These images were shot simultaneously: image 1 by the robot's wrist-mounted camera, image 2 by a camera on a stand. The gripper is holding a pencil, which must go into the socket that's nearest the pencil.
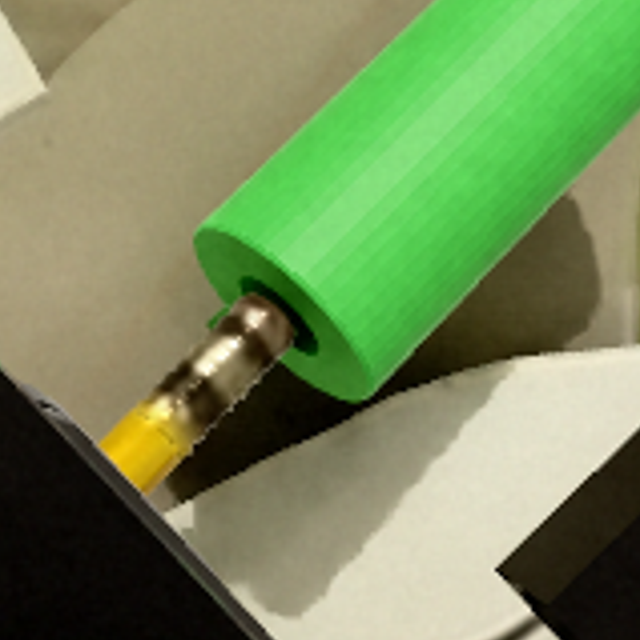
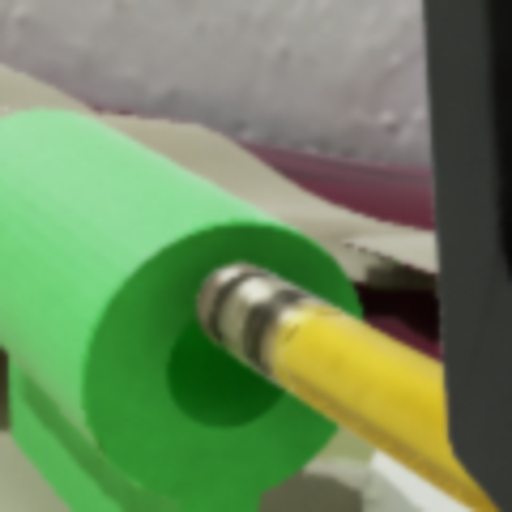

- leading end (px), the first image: (271, 316)
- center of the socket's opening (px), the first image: (278, 316)
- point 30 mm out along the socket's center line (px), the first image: (96, 499)
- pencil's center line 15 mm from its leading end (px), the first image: (181, 409)
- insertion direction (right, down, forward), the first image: [0.69, -0.65, 0.32]
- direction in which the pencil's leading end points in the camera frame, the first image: [0.67, -0.65, 0.35]
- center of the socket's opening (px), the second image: (232, 365)
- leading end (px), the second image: (234, 303)
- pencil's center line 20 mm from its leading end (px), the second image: (328, 358)
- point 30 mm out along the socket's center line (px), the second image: (373, 474)
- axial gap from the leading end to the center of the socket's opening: 3 mm
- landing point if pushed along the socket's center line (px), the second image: (223, 295)
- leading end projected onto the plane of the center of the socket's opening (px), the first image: (287, 299)
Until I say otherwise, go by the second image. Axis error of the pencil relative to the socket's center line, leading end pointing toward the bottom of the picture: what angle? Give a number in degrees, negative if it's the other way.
2
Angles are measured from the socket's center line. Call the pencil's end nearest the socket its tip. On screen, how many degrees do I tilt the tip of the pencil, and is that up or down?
2°, up
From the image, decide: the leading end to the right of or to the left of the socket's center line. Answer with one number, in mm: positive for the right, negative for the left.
0
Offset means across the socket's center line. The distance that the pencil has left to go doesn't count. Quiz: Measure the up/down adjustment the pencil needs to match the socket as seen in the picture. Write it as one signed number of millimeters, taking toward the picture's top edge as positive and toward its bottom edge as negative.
-7 mm
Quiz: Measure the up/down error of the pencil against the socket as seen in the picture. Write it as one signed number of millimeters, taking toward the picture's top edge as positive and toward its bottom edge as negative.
+7 mm
